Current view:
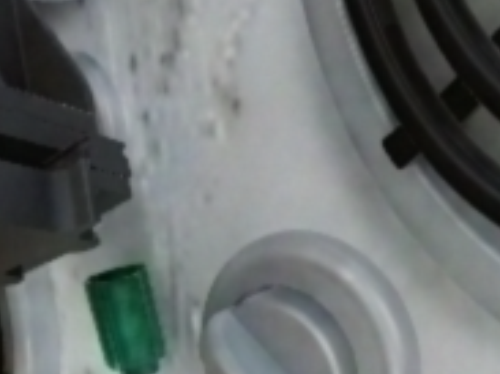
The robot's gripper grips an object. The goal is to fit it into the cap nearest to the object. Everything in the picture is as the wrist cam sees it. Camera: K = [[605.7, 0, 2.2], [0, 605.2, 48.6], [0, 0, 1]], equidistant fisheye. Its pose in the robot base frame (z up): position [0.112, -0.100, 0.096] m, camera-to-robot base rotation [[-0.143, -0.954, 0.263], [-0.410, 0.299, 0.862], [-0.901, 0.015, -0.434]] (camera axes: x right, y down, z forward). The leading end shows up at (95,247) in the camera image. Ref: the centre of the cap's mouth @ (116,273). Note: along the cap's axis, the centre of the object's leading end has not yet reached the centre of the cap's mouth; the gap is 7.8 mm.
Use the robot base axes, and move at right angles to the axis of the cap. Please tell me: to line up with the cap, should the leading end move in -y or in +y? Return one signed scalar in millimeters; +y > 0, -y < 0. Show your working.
Move right ≈ 3.4 mm, along [0.09, -0.54, -0.84]
Move away from the camera ≈ 0.6 mm, along [0.06, 0.84, -0.53]
y: 3.4 × -0.54 + 0.6 × 0.84 = -1.3 mm
Answer: -1.3
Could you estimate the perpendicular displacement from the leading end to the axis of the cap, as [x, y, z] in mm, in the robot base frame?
[0.4, -1.4, -3.2]
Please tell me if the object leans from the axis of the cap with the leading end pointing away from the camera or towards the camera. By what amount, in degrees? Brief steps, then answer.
If it were straight, the object would be seen about 82° from end-on
It's seen about 90° from end-on
Its rear end leans 90 - 82 = 8° away from the camera, so its leading end points towards the camera
Answer: 8° towards
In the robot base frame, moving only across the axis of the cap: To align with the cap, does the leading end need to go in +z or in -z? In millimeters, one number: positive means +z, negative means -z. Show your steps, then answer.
Move right ≈ 3.4 mm, along [0.09, -0.54, -0.84]
Move away from the camera ≈ 0.6 mm, along [0.06, 0.84, -0.53]
z: 3.4 × -0.84 + 0.6 × -0.53 = -3.2 mm
Answer: -3.2
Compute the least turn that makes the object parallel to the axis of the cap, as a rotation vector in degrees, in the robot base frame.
[1, 6, -13]
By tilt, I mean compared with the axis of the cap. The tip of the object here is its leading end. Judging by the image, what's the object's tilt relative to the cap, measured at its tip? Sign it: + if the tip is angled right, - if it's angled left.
12°
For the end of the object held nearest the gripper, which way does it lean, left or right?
left
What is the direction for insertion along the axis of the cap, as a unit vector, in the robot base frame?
[-0.99, 0.00, -0.11]
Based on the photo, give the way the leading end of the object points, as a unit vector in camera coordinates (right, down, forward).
[0.41, 0.84, -0.36]
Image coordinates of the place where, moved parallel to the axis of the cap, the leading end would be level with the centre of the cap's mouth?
(102,277)
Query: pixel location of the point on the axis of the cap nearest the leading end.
(108,243)
